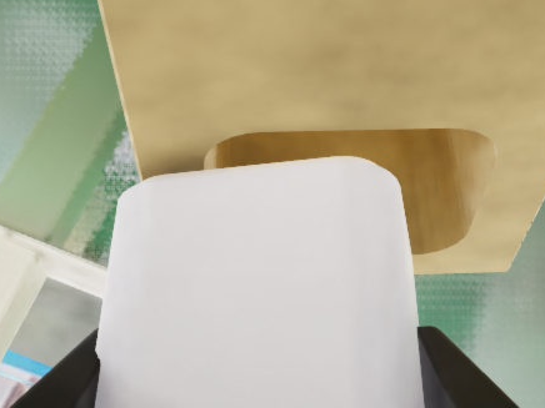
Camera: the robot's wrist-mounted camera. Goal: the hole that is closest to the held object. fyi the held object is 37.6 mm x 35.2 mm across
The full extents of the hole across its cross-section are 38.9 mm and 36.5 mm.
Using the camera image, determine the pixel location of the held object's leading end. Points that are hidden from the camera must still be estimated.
(273, 224)

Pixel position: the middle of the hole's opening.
(346, 201)

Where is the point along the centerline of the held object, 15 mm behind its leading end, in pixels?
(271, 327)

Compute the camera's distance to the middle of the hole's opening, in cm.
12.4 cm

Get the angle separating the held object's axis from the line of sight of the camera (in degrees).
61 degrees

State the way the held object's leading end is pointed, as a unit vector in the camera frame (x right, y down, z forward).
[-0.02, -0.76, 0.65]

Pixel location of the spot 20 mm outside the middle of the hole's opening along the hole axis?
(357, 340)

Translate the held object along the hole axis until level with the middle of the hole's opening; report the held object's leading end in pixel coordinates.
(272, 211)

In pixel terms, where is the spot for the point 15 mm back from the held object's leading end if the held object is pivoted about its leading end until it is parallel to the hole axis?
(275, 328)

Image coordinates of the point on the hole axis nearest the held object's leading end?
(347, 214)

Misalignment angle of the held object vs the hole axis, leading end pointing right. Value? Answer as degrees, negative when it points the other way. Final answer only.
+2

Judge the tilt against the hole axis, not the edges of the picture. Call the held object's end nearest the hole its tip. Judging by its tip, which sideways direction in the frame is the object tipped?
Right

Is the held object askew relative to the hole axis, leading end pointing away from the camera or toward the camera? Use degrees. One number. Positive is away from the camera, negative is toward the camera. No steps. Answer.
+2

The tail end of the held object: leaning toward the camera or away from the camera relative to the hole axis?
Toward

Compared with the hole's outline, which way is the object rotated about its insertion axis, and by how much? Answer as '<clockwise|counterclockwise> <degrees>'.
counterclockwise 11

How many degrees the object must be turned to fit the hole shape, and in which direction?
11° clockwise

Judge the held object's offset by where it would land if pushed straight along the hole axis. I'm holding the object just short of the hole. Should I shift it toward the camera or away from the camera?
I should shift it toward the camera.

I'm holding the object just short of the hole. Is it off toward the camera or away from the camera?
It's off away from the camera.

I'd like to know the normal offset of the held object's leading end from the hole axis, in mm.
11 mm
